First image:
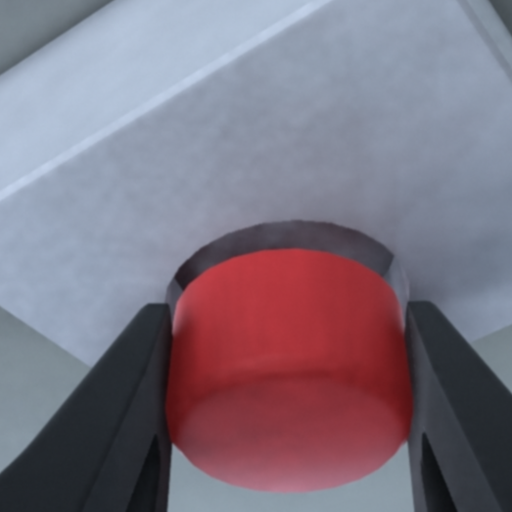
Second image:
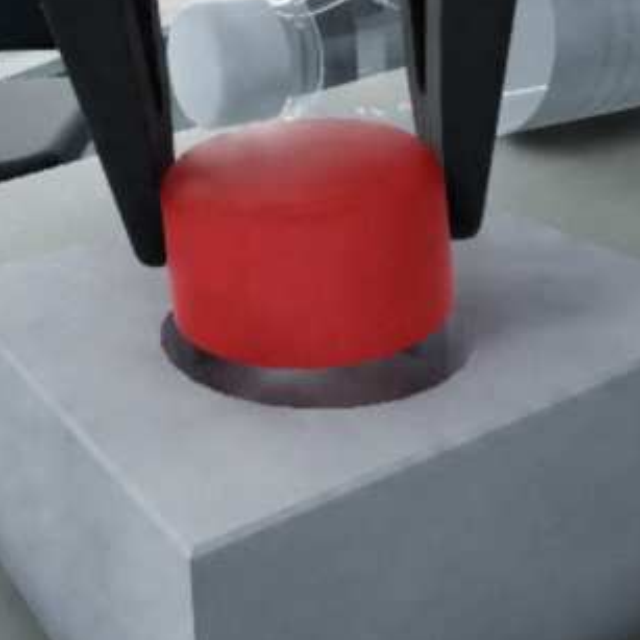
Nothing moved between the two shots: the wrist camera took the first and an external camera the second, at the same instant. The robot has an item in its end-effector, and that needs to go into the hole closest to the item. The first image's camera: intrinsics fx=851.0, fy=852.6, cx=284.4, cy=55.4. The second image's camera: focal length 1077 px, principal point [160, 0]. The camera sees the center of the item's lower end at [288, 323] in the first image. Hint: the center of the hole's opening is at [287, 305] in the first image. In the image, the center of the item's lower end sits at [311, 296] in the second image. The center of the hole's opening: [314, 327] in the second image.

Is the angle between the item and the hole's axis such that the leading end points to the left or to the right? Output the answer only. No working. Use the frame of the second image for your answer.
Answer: right
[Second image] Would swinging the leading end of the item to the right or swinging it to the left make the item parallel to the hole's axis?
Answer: left
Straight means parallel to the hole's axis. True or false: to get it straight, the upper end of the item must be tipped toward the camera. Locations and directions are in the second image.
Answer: False
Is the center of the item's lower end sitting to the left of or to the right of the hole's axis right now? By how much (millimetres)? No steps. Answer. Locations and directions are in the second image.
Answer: 0.2 mm left
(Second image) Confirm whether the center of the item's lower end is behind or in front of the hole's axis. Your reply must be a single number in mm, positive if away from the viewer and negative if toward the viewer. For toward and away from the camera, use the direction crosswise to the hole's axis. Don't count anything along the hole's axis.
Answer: 0.6
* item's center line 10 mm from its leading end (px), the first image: [289, 392]
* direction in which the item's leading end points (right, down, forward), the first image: [-0.01, -0.61, 0.79]
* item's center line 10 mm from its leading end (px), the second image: [302, 209]
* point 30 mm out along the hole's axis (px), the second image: [303, 56]
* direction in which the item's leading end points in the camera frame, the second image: [0.12, 0.98, 0.17]
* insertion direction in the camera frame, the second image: [0.06, 0.99, 0.15]
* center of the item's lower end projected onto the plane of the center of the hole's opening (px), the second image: [312, 324]
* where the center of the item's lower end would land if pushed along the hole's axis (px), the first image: [286, 303]
